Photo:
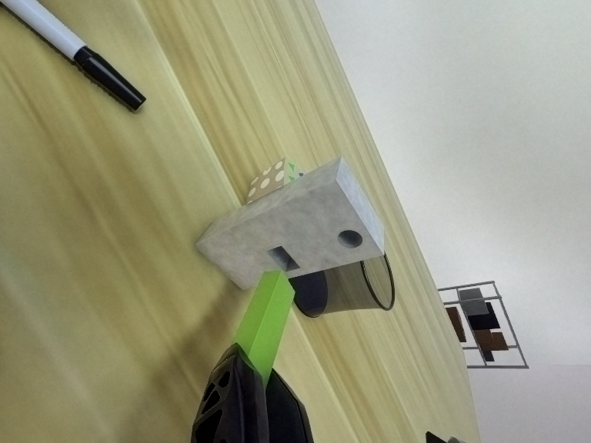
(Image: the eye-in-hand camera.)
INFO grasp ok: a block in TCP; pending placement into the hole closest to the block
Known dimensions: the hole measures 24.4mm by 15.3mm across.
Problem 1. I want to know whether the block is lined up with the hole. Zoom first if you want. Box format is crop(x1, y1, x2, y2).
crop(170, 190, 350, 370)
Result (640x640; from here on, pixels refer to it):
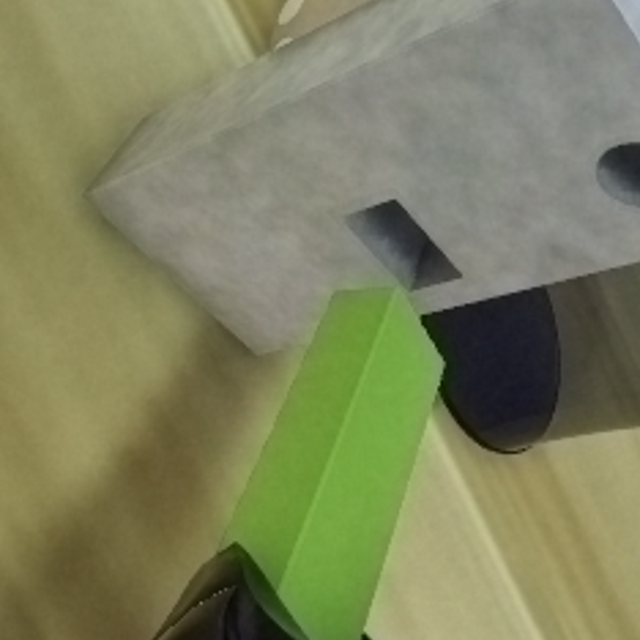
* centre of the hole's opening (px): [402, 247]
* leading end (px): [391, 326]
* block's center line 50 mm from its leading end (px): [292, 590]
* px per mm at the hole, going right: 4.8
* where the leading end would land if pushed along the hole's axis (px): [414, 261]
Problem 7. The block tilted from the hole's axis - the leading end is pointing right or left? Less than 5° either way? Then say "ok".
ok
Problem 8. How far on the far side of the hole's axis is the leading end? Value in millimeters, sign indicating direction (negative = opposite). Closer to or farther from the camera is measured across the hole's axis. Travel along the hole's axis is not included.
3
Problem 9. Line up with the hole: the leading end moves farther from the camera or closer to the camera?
closer
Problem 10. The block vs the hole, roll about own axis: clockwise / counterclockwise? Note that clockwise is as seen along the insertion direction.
clockwise
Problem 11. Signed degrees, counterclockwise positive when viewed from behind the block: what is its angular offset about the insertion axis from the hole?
-13
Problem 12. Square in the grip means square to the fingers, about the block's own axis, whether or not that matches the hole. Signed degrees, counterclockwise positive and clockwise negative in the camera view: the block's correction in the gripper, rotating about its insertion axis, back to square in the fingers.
12°
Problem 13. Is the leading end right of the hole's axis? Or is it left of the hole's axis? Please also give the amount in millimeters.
right, 3 mm
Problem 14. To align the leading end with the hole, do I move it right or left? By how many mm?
left, 3 mm
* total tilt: 1°
